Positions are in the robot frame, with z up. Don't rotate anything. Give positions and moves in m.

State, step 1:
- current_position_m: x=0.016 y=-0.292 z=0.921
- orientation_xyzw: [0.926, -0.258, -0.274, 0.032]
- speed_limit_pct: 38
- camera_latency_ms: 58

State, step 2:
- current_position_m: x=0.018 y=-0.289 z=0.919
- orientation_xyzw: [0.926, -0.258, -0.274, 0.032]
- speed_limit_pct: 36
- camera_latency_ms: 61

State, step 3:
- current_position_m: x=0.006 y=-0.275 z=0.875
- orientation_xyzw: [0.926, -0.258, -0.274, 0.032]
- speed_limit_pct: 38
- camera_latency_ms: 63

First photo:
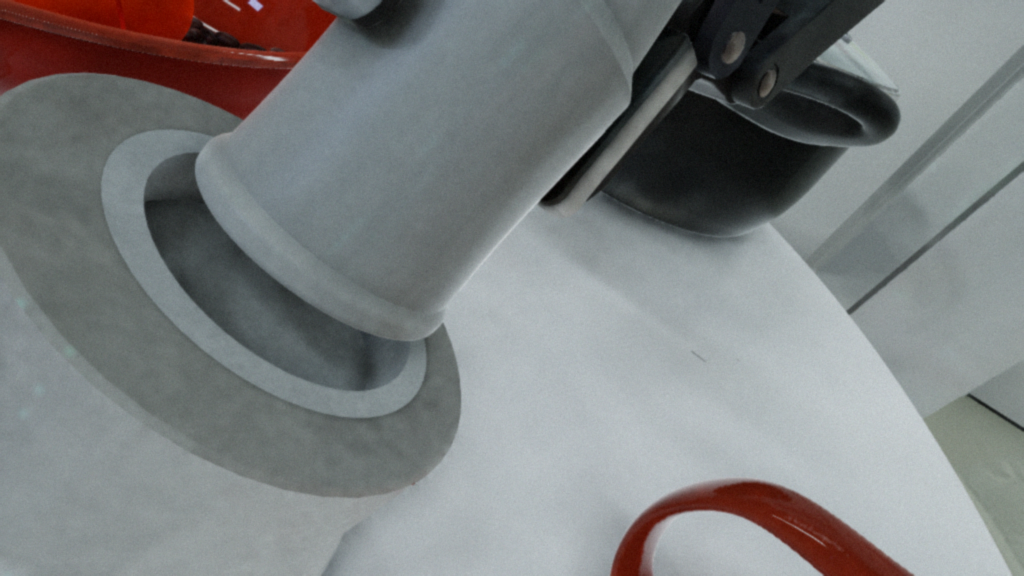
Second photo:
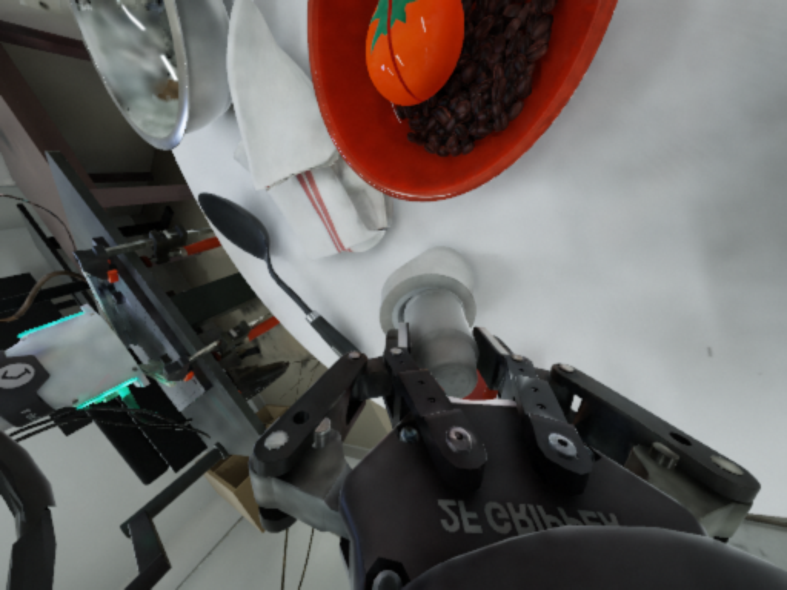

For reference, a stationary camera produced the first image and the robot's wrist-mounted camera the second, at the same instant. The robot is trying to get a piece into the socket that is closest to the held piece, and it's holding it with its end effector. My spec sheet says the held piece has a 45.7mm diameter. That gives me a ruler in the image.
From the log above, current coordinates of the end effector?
x=0.006 y=-0.275 z=0.875
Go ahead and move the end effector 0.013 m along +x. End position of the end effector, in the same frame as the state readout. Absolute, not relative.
x=0.019 y=-0.275 z=0.875
